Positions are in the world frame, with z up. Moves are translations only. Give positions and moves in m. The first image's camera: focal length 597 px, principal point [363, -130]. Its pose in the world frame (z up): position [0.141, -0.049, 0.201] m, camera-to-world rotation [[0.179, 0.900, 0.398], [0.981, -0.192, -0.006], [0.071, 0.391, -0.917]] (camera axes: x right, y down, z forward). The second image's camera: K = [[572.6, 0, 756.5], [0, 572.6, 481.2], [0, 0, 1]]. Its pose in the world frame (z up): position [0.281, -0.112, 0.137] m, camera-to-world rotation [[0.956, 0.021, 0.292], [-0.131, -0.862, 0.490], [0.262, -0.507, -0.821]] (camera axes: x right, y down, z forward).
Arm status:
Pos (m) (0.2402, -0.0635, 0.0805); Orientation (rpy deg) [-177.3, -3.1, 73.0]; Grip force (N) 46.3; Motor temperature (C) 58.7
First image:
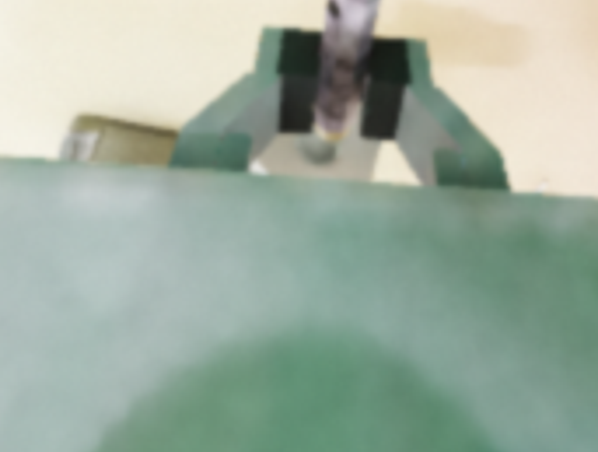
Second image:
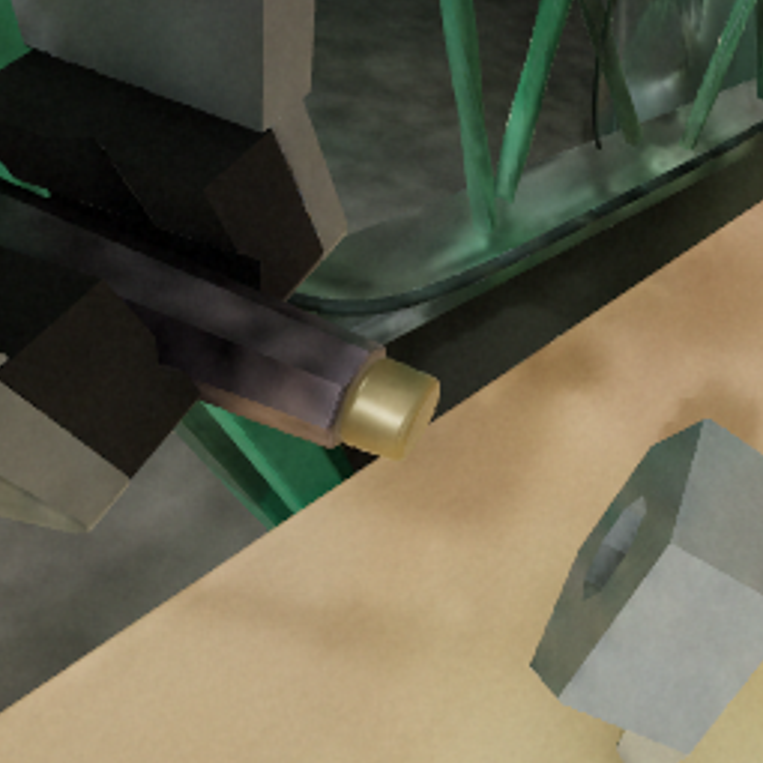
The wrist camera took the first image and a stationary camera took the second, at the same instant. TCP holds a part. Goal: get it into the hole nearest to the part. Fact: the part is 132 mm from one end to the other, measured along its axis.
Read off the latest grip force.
46.3 N
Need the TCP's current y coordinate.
-0.0635 m
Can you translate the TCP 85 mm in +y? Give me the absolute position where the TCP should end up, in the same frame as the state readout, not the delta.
(0.2402, 0.0215, 0.0805)
